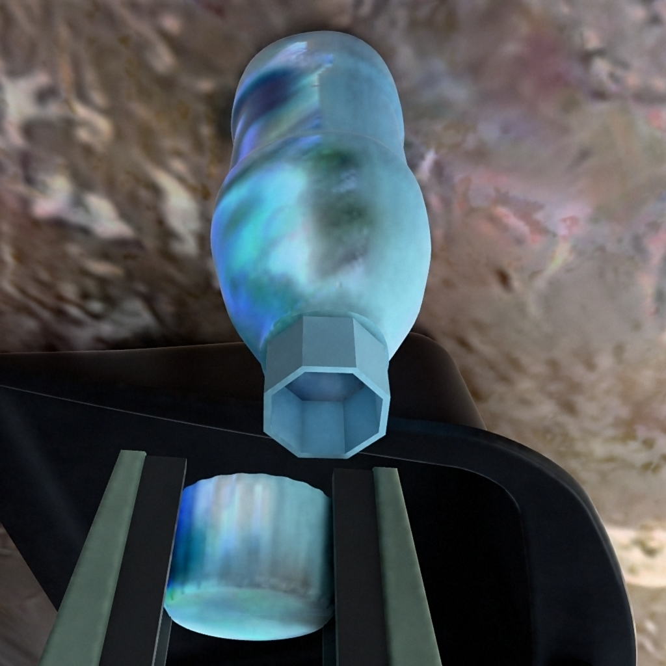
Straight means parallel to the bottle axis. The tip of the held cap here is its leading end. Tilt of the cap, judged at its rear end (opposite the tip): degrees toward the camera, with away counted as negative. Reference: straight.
-15°
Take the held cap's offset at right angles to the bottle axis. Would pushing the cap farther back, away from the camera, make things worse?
Yes
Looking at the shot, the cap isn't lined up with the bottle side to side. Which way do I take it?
Right
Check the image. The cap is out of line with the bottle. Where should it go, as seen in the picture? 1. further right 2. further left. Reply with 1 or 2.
1
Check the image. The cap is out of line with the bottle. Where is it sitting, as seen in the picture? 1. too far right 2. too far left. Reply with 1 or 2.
2
